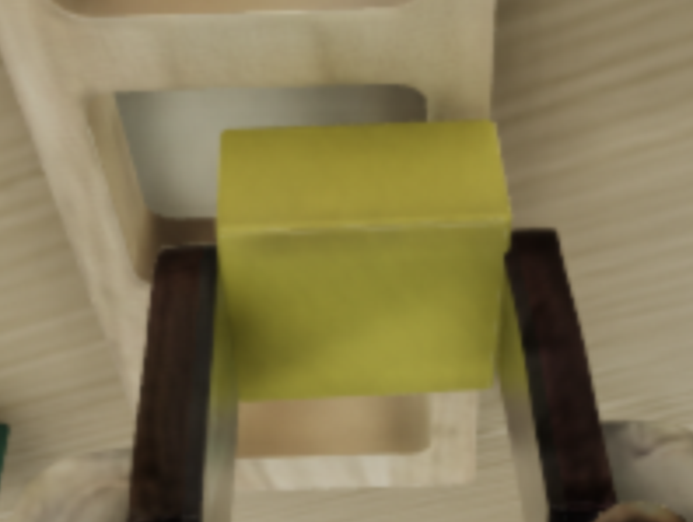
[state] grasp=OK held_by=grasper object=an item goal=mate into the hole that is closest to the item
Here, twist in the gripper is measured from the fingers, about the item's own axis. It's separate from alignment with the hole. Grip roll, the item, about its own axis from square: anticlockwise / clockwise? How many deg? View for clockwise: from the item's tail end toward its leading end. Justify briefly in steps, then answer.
Across its leading end, its midline runs from [228, 218] to [486, 207]
Square in the fingers, that would run from [229, 222] to [487, 203]
So it's rolled about 3° clockwise
Answer: 3° clockwise
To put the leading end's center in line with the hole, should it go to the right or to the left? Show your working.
Leading end at [358, 213], hole at [270, 195]
Gap along the axis ≈ 2.8 mm
Pushed straight in, it lands at [358, 195]
Its miss has a component of 88.2 px to the right
Scale that way ≈ 8.07 px/mm
Offset = 88.2 / 8.07 = 10.9 mm
Answer: left
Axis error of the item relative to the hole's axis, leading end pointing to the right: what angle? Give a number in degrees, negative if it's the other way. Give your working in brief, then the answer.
Leading end at [358, 213]
10 mm back along its center line: [362, 274]
If it were straight, that would be at [358, 280]
The difference has a component of 3.9 px to the right
At about 8.49 px/mm, that's 3.9 / 8.49 = 0.5 mm
Its tail end leans asin(0.5 / 10) = 3° that way, so its leading end points to the left
Answer: -3
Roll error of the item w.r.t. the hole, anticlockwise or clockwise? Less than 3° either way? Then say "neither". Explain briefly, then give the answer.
Across its leading end, its midline runs from [228, 218] to [486, 207]
Matched to the hole, that would run from [229, 222] to [487, 204]
So it's rolled about 2° clockwise
Answer: neither
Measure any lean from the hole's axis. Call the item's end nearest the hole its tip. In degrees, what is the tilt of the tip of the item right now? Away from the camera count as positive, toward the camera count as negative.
+7°
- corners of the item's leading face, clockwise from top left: [218, 124], [495, 114], [479, 289], [236, 300]
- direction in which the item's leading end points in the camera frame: [-0.08, -0.68, 0.73]
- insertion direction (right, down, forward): [-0.02, -0.76, 0.64]
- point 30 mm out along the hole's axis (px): [258, 412]
